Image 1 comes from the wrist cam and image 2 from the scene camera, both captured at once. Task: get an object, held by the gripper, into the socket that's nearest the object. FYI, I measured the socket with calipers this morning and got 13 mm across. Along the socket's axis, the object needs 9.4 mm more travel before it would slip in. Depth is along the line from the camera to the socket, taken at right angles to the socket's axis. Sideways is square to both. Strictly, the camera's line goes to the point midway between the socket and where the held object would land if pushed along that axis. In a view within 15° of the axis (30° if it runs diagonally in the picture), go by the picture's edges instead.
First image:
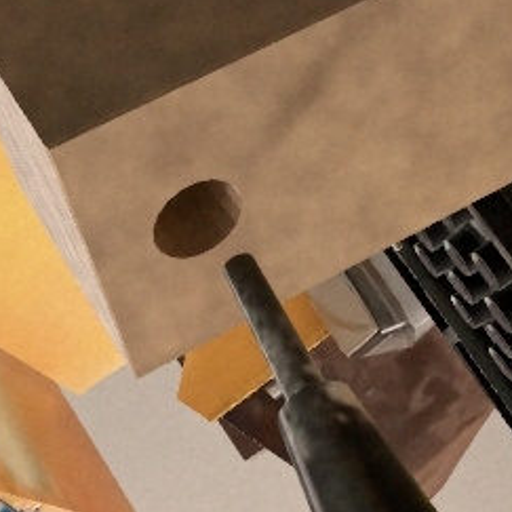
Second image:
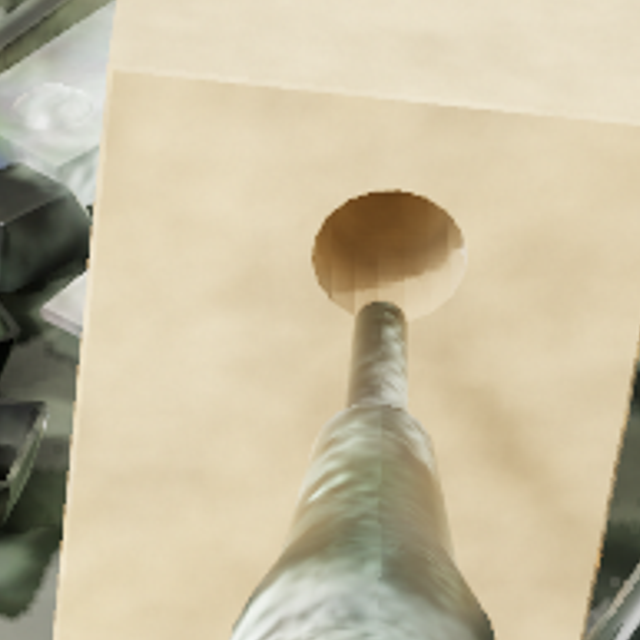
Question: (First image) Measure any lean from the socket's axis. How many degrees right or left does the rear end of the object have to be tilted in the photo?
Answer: 6.7° right.
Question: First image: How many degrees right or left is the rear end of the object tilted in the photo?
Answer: 6.7° left.
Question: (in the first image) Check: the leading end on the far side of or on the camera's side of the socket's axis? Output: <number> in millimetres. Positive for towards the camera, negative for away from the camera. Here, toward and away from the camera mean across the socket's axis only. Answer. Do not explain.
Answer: -1
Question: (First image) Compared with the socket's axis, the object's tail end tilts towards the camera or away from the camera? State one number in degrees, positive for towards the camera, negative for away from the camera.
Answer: -0.9
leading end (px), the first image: (238, 265)
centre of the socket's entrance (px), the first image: (198, 219)
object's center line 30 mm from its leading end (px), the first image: (340, 455)
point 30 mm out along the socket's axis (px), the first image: (314, 378)
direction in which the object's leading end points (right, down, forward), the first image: [-0.38, -0.71, 0.60]
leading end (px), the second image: (380, 325)
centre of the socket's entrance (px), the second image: (389, 257)
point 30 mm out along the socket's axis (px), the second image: (394, 461)
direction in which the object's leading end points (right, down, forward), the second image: [0.09, -0.37, 0.92]
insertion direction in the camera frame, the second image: [0.06, -0.48, 0.88]
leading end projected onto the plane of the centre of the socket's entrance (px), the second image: (379, 265)
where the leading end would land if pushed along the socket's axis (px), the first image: (205, 220)
